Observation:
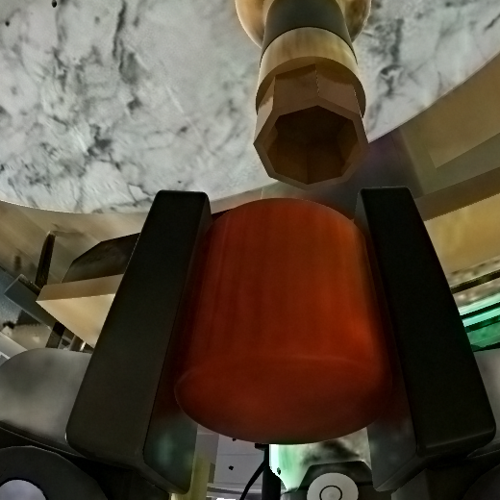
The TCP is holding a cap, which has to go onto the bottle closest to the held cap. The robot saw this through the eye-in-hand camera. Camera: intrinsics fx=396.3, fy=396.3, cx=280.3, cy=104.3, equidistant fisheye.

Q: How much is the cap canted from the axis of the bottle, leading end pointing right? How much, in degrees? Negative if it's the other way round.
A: -1
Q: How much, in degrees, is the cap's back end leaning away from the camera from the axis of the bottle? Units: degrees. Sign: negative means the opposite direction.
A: -10
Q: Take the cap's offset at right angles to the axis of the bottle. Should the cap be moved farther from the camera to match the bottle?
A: No
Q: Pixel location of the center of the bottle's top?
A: (313, 148)
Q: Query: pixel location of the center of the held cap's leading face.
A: (285, 265)
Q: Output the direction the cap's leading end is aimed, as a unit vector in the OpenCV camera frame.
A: [0.03, -0.35, 0.94]
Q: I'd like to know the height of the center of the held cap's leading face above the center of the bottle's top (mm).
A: 19 mm
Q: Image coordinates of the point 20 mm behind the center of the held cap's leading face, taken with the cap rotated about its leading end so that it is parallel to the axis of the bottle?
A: (281, 408)
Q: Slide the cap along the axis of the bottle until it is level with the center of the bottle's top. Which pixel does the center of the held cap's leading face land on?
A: (288, 176)
